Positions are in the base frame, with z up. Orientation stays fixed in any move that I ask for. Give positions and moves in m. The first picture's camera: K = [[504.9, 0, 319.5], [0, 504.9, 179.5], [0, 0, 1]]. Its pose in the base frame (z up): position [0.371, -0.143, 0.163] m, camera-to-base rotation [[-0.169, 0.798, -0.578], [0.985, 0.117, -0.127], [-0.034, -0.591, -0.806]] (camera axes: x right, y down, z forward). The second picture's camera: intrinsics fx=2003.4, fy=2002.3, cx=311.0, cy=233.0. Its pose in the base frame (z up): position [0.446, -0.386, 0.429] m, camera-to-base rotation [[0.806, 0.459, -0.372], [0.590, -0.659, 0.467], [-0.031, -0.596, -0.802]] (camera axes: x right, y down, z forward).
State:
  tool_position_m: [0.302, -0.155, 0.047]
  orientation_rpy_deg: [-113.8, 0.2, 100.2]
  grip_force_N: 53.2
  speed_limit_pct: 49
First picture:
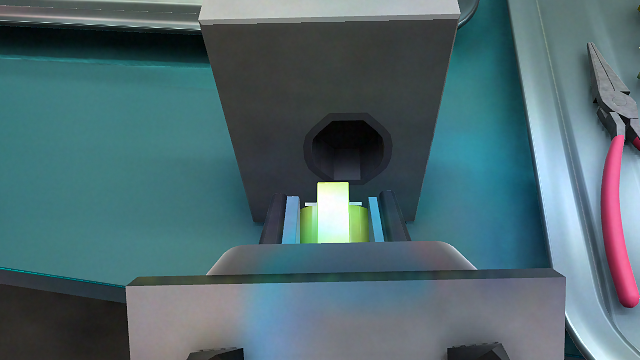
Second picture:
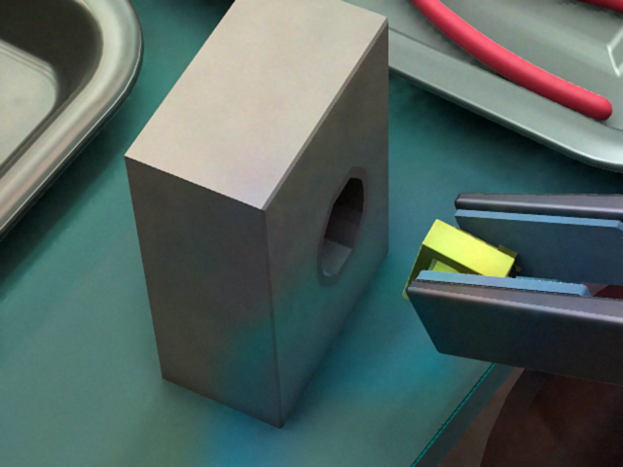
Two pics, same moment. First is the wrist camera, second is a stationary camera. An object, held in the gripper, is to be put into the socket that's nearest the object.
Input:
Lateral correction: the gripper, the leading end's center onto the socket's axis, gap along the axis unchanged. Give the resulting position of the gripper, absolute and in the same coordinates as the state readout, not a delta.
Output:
[0.301, -0.151, 0.041]
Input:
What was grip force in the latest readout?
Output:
53.2 N
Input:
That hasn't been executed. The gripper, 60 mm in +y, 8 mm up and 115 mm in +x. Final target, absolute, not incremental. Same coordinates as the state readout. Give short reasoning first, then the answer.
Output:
Now at [0.302, -0.155, 0.047]
Move by [0.115, 0.060, 0.008]
x: 0.302 + 0.115 = 0.417
y: -0.155 + 0.060 = -0.095
z: 0.047 + 0.008 = 0.055
Answer: [0.417, -0.095, 0.055]
